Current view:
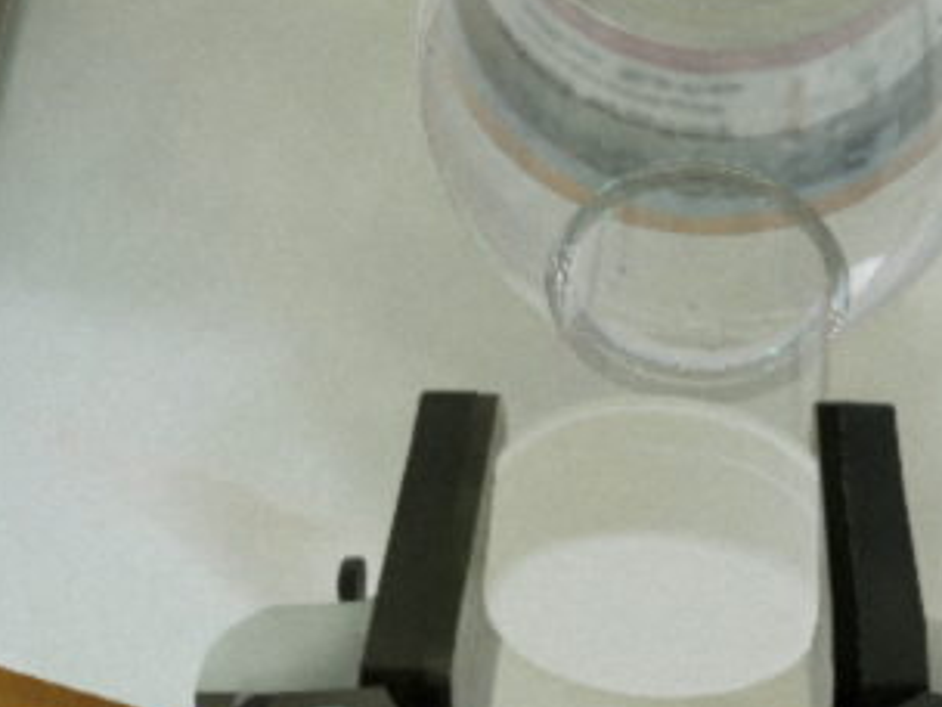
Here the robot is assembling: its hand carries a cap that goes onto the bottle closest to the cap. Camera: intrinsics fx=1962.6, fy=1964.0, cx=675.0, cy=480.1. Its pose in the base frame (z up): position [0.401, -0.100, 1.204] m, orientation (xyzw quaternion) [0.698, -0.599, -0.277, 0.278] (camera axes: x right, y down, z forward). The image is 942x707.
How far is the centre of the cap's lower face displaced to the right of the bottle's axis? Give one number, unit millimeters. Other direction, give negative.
-1.7
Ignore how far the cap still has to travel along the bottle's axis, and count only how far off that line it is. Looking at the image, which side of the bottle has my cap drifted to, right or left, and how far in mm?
Left, 1.7 mm
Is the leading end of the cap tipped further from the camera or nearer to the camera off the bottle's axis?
nearer
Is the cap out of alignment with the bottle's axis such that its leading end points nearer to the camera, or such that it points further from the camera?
nearer
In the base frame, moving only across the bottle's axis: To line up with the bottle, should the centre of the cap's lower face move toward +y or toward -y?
-y
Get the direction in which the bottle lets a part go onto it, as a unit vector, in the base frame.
[0.00, 0.00, -1.00]
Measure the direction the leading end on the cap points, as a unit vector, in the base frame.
[0.17, 0.01, -0.99]
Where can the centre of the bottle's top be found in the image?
[696, 301]
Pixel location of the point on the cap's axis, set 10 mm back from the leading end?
[653, 596]
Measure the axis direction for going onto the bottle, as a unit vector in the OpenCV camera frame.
[0.05, -0.72, 0.69]
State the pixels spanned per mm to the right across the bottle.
10.7
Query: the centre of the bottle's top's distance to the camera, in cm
18.4 cm
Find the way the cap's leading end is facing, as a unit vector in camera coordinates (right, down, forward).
[0.06, -0.83, 0.56]
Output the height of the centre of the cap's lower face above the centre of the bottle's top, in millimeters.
25.3 mm
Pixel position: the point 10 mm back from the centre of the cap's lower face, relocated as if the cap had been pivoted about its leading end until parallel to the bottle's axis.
[654, 584]
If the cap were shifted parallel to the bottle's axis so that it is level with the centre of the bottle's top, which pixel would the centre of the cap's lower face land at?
[677, 299]
